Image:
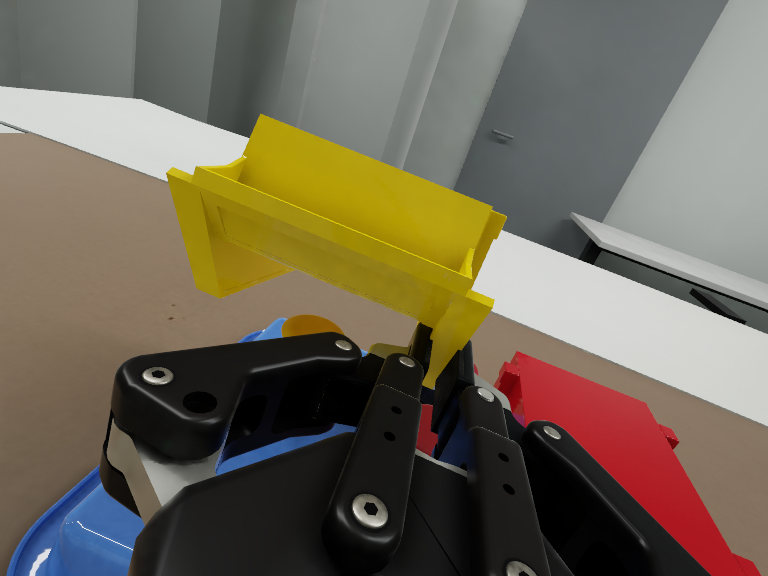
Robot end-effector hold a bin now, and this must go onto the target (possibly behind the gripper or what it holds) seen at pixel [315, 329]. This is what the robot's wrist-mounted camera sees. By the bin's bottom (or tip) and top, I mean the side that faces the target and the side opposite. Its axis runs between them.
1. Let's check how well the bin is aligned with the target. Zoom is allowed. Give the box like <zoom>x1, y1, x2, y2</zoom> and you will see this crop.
<zoom>100, 60, 490, 450</zoom>
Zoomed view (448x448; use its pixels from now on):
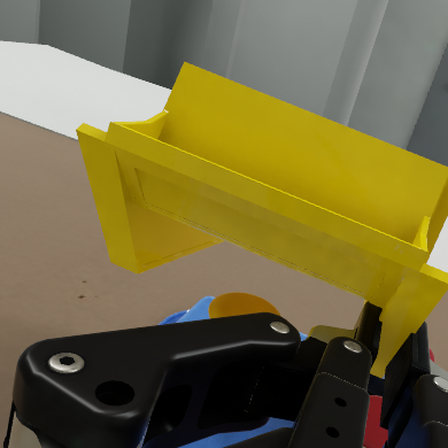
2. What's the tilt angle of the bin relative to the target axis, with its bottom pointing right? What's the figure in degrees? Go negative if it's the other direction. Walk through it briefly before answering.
Bottom at (284, 280)
50 mm back along its center line: (319, 188)
If it were straight, that would be at (313, 190)
The difference has a component of 6.7 px right
At about 2.07 px/mm, that's 6.7 / 2.07 = 3.2 mm
Its top leans asin(3.2 / 50) = 4° that way, so its bottom points left
Answer: -4
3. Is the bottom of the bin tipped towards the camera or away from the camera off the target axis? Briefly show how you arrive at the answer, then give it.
If it were straight, the bin would be seen about 62° from end-on
It's seen about 74° from end-on
Its top leans 74 - 62 = 12° away from the camera, so its bottom points towards the camera
Answer: Towards
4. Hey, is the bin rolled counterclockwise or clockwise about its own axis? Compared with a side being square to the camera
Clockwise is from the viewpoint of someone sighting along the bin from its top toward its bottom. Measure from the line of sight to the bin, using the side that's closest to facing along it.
Clockwise
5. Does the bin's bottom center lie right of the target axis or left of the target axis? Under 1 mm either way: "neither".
Right
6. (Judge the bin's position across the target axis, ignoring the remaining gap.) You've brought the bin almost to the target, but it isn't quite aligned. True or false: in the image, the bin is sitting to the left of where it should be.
False
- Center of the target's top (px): (247, 309)
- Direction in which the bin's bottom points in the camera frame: [-0.37, 0.91, 0.21]
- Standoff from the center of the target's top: 23.5 mm
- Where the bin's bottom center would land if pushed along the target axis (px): (272, 316)
